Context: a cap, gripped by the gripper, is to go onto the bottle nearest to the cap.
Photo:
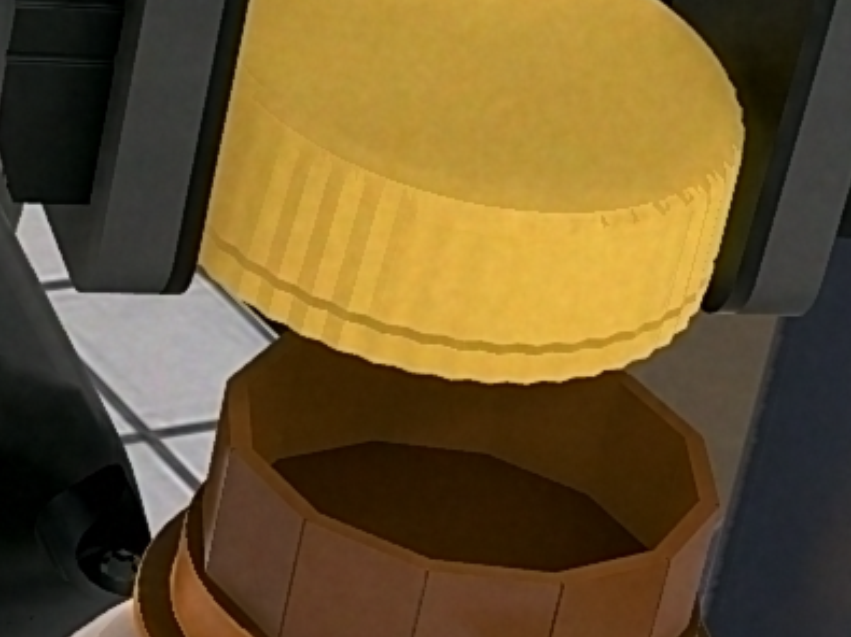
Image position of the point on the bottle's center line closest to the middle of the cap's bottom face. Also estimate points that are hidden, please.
(500, 331)
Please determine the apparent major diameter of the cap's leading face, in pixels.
575
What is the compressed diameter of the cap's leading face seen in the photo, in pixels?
306
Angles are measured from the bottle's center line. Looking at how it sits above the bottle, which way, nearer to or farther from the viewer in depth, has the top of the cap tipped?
Toward the viewer
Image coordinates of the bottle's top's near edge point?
(447, 572)
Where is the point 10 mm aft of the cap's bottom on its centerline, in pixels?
(464, 94)
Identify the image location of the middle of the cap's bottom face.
(430, 213)
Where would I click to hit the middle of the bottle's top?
(474, 442)
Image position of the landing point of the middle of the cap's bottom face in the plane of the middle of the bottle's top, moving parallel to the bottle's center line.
(406, 321)
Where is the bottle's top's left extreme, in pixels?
(224, 388)
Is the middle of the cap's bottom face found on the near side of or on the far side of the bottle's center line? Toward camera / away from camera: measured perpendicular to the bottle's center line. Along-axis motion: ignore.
Far side
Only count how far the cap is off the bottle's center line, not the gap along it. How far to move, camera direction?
14.6 mm toward the camera.
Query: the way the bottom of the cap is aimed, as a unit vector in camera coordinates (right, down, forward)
[-0.31, 0.81, 0.50]
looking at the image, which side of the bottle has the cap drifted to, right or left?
left
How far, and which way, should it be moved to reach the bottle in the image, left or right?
6.4 mm right
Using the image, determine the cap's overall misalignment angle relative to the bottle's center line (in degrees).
6
